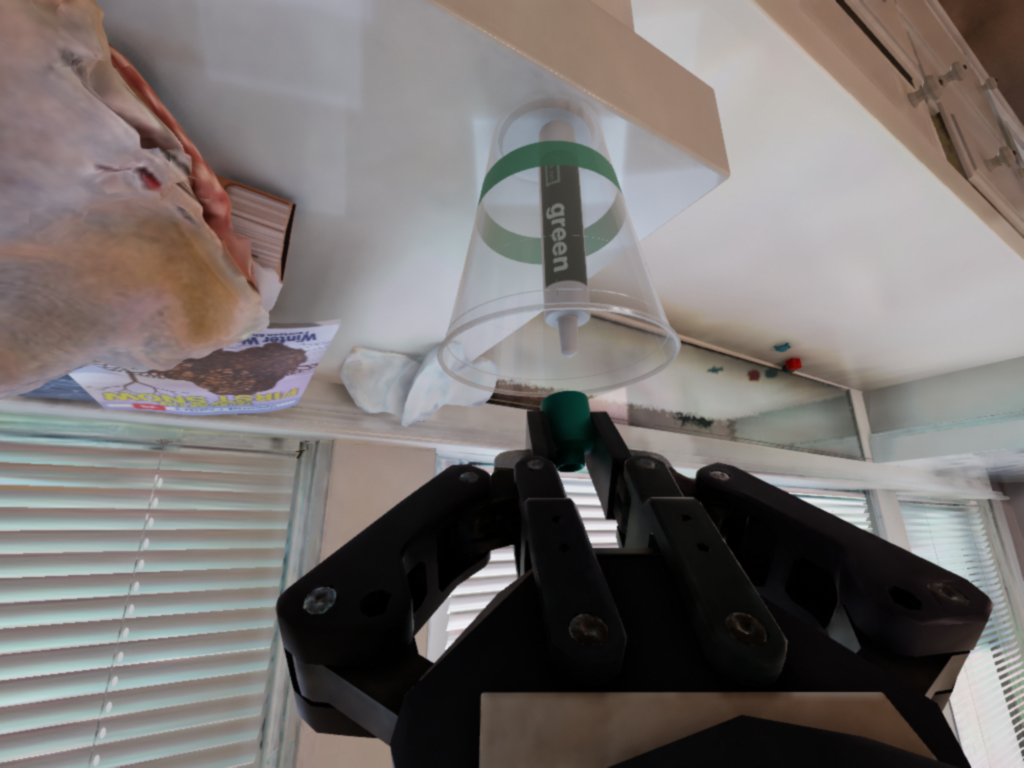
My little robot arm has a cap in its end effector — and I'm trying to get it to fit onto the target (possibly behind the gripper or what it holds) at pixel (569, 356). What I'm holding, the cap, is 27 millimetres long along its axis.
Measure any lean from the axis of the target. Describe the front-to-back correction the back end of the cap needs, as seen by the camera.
Leaning away from the camera
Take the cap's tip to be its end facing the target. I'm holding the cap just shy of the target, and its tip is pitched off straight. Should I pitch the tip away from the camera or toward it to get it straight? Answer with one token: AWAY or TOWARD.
TOWARD
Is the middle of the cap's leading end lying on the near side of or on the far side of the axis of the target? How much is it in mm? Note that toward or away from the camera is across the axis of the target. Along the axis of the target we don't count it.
Far side, 7 mm
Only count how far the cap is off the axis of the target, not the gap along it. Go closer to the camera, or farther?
Closer.
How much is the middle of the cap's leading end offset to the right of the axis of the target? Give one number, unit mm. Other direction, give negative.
-3
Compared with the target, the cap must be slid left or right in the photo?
Right
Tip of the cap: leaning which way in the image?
Left
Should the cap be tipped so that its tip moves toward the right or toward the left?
Its tip should move toward the right.
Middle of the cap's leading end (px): (563, 400)
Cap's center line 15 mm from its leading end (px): (567, 436)
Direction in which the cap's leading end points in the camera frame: [-0.02, -0.86, 0.52]
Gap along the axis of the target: 16 mm
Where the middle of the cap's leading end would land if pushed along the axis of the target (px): (562, 363)
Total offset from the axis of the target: 8 mm
